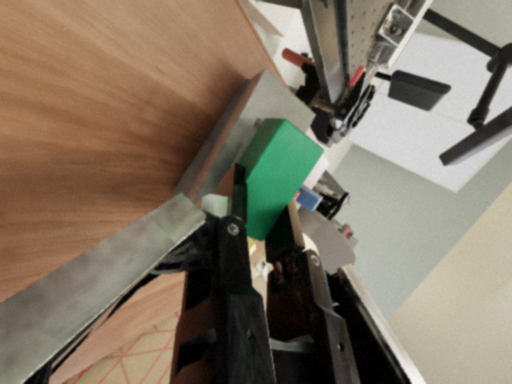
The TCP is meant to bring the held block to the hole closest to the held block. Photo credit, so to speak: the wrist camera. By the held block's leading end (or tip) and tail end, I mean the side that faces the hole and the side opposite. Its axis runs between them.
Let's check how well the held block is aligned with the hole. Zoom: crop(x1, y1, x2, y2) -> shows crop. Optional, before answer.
crop(180, 60, 380, 260)
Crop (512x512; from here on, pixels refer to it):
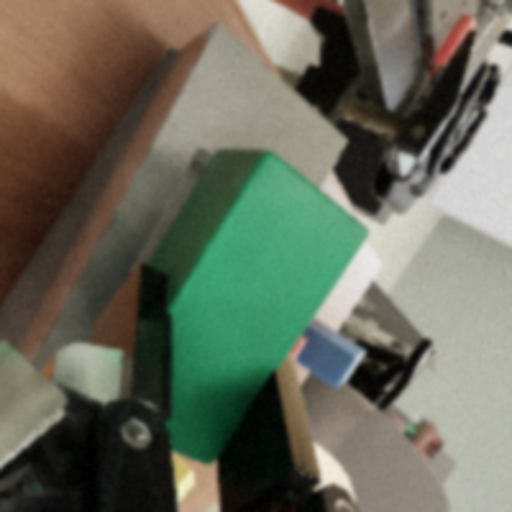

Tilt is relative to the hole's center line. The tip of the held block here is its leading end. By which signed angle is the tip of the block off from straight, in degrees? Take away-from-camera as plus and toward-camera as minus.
+3°

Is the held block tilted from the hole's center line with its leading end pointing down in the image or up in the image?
up

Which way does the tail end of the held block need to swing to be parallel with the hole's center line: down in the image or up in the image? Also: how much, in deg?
up, 8°
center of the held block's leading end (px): (197, 287)
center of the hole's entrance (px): (187, 283)
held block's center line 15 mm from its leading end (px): (216, 305)
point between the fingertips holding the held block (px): (193, 329)
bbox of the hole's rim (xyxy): [80, 145, 285, 405]
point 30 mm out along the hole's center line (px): (239, 304)
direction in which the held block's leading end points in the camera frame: [-0.27, -0.35, 0.89]
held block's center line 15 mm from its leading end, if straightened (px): (222, 298)
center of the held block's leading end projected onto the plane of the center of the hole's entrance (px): (186, 282)
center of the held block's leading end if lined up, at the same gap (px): (197, 287)
